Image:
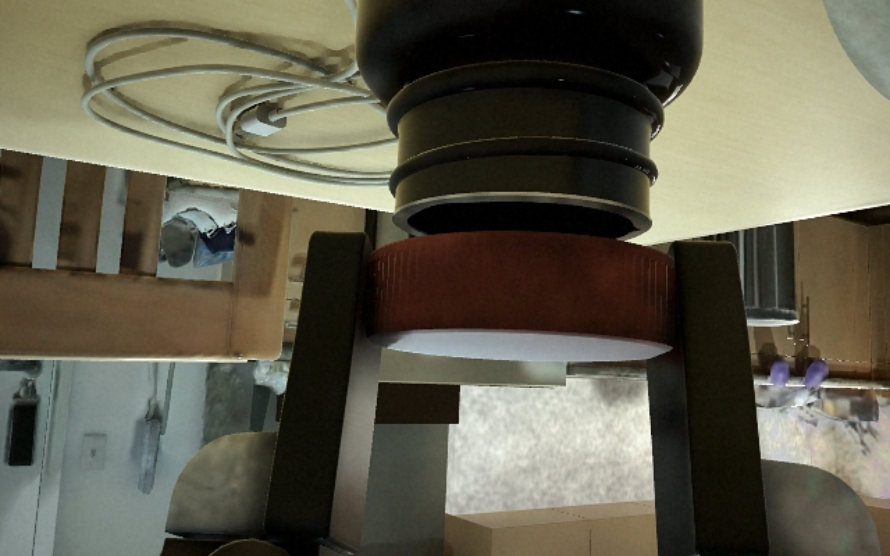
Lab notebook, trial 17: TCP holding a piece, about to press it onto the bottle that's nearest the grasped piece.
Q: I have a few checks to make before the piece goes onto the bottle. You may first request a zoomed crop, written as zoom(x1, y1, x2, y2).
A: zoom(290, 10, 740, 460)
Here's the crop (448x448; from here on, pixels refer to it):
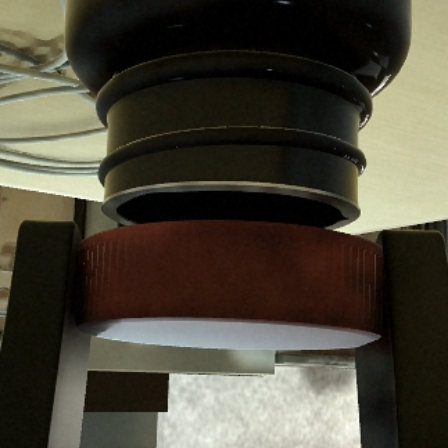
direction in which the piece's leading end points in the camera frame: [0.05, -0.98, 0.18]
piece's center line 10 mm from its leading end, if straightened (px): (226, 331)
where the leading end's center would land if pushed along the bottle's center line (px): (230, 216)

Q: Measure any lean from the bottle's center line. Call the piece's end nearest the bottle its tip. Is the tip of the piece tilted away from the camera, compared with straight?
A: Yes

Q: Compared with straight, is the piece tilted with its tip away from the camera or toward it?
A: It's tilted with its tip away from the camera.
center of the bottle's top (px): (228, 217)
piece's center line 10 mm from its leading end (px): (226, 330)
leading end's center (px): (228, 257)
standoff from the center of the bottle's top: 5.6 mm
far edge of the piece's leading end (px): (228, 282)
